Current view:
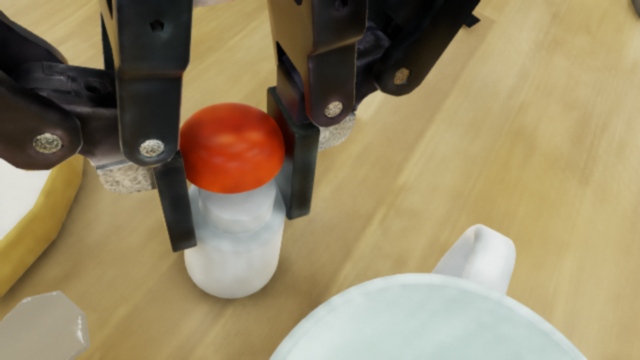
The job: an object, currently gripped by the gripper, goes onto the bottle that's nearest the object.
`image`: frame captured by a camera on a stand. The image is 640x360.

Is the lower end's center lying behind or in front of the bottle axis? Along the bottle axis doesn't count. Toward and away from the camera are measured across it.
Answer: behind

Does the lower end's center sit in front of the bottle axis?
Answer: no

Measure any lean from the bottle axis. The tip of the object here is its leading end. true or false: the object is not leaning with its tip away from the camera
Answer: true

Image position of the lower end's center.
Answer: (231, 155)

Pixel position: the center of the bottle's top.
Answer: (238, 184)

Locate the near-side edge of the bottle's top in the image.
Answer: (235, 219)

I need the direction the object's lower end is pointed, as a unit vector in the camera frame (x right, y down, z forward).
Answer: [-0.09, 0.69, 0.72]

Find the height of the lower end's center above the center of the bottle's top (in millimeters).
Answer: 5.7

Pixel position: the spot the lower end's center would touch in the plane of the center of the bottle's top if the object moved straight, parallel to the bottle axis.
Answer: (230, 166)

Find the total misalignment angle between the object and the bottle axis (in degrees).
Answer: 13
